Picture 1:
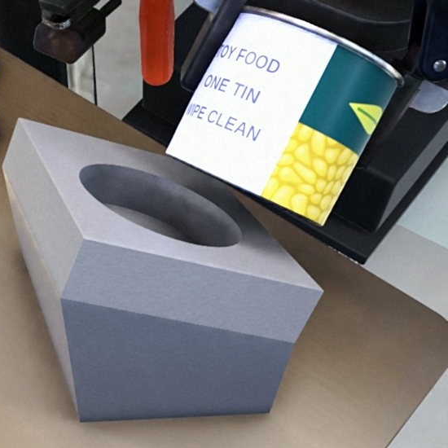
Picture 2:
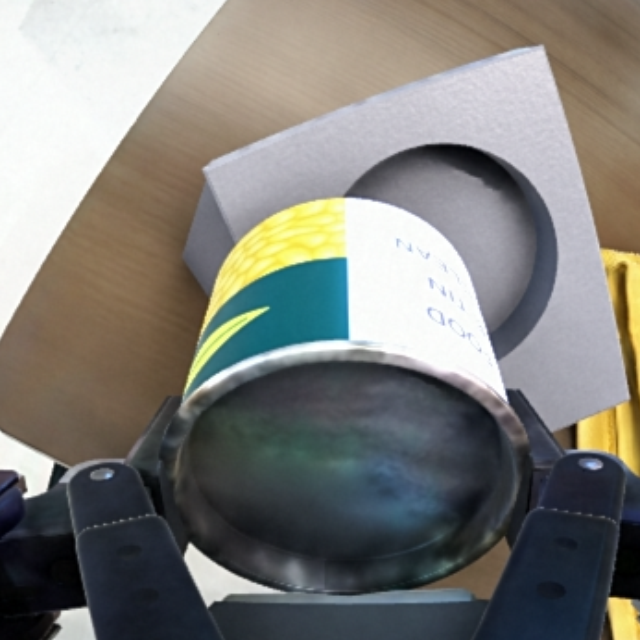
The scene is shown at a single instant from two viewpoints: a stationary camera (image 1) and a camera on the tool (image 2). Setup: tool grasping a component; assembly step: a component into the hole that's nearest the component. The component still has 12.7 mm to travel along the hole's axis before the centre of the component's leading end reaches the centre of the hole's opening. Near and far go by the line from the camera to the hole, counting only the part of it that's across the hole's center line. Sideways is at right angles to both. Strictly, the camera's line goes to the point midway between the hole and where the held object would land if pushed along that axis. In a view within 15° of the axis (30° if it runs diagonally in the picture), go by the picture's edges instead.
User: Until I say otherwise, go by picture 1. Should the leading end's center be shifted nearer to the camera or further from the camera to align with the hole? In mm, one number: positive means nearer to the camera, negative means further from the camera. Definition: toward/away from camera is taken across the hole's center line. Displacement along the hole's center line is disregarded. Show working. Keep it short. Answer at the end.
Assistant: Picture 1: leading end at (242, 190), hole at (160, 203)
Picture 2: leading end at (343, 319), hole at (443, 266)
Let g be the gap along the axis, d the offset away from picture 1's camera, and s the offset to the right in picture 1
s ≈ 25.2 mm
In picture 1 it looks 15.8 mm out along the axis: 0.95 g + 0.3 d - 0.01 s = 15.8
In picture 2 it looks -26.1 mm across the axis (right is positive): -0.78 d - 0.62 s = -26.1
Solving: g = 12.7 mm, d = 13.4 mm
So: 13.4

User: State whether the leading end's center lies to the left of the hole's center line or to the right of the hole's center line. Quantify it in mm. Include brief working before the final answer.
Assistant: Leading end at (242, 190), hole at (160, 203)
Gap along the axis ≈ 12.7 mm
Pushed straight in, it lands at (227, 220)
Its miss has a component of 68.2 px to the right
Scale that way ≈ 2.71 px/mm
Offset = 68.2 / 2.71 = 25.2 mm
So: right, 25.2 mm

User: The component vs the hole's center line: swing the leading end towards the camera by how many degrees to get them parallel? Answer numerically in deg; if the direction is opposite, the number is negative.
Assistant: -15

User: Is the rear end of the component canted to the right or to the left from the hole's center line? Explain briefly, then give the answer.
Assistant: Leading end at (242, 190)
50 mm back along its center line: (307, 62)
If it were straight, that would be at (304, 60)
The difference has a component of 4.5 px to the right
At about 2.89 px/mm, that's 4.5 / 2.89 = 1.6 mm
Its rear end leans asin(1.6 / 50) = 2° that way, so its leading end points to the left
So: right
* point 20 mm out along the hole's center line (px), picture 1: (182, 153)
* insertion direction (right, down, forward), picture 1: [-0.32, 0.83, 0.46]
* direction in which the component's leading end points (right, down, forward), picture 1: [-0.41, 0.89, 0.22]
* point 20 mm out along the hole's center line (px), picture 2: (462, 289)
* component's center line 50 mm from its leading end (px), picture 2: (345, 474)
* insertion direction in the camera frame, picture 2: [-0.08, -0.41, 0.91]
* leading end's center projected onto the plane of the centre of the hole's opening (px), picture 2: (339, 302)

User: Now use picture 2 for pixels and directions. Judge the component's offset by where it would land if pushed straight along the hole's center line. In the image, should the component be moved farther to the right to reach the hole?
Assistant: Yes

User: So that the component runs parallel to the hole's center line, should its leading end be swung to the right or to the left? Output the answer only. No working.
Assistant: left

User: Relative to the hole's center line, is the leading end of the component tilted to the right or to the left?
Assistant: right
